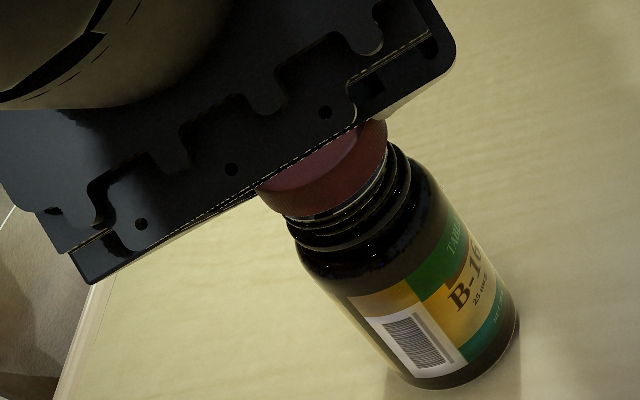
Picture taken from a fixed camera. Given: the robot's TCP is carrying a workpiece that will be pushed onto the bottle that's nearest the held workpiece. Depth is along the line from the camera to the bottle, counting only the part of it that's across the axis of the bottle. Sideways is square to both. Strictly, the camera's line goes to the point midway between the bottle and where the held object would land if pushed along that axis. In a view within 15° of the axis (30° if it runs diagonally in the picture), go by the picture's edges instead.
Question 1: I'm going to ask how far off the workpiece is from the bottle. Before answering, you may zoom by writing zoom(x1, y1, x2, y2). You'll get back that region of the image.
zoom(220, 40, 450, 270)
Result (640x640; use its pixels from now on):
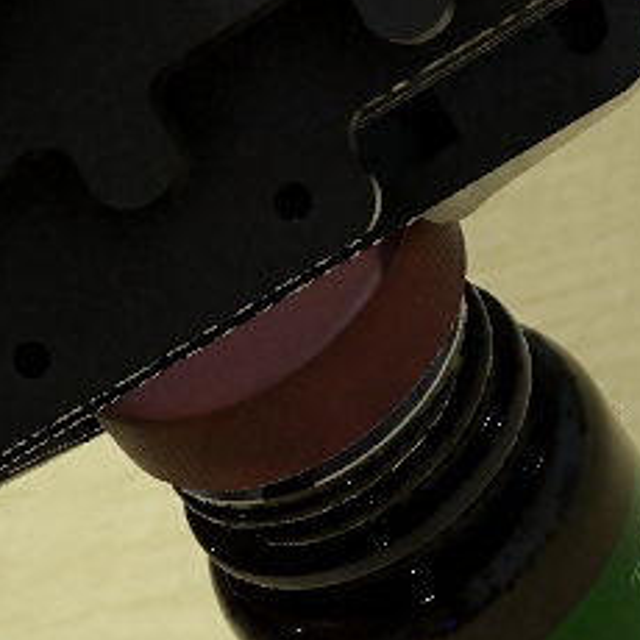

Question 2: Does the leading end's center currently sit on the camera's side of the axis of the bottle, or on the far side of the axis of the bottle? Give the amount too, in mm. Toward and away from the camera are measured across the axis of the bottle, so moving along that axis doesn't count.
far side, 0.4 mm

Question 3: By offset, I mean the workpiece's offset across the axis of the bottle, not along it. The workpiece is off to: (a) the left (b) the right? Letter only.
b

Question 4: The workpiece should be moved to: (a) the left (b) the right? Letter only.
a

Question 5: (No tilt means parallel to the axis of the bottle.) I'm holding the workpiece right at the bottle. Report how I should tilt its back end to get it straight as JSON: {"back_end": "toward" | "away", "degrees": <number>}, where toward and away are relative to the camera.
{"back_end": "away", "degrees": 4.1}

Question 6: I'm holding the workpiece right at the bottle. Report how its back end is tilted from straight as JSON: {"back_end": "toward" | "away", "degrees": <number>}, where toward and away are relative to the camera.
{"back_end": "toward", "degrees": 4.1}

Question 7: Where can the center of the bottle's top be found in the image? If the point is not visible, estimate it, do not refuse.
[299, 355]

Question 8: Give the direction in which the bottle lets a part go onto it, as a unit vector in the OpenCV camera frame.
[0.48, 0.61, 0.63]

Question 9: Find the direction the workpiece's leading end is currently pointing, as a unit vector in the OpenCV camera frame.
[0.47, 0.56, 0.68]

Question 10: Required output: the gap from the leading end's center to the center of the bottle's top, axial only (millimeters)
4.4 mm

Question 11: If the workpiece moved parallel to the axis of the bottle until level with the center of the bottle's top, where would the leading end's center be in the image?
[303, 350]

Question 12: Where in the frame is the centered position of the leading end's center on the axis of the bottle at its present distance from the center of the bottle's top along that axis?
[278, 328]

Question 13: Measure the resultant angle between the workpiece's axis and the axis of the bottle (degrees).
4.2°
